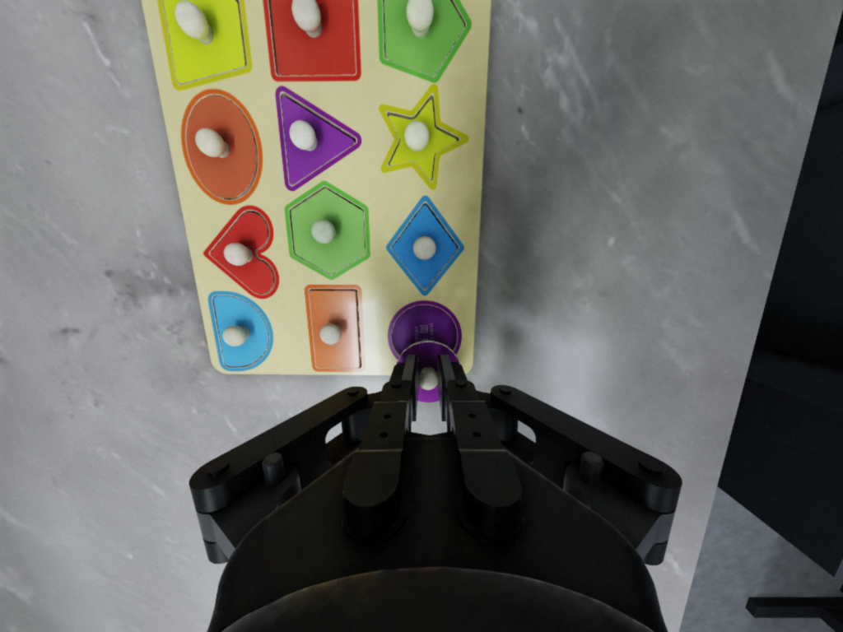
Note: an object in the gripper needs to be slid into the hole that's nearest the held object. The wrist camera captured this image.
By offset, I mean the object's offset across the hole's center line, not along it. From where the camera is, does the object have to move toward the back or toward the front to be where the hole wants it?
front

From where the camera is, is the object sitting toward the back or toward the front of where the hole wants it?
back

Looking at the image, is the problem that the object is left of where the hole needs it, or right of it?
It's right of it.

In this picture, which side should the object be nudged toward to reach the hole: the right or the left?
It should be nudged toward the left.

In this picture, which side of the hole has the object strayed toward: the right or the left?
It has strayed toward the right.
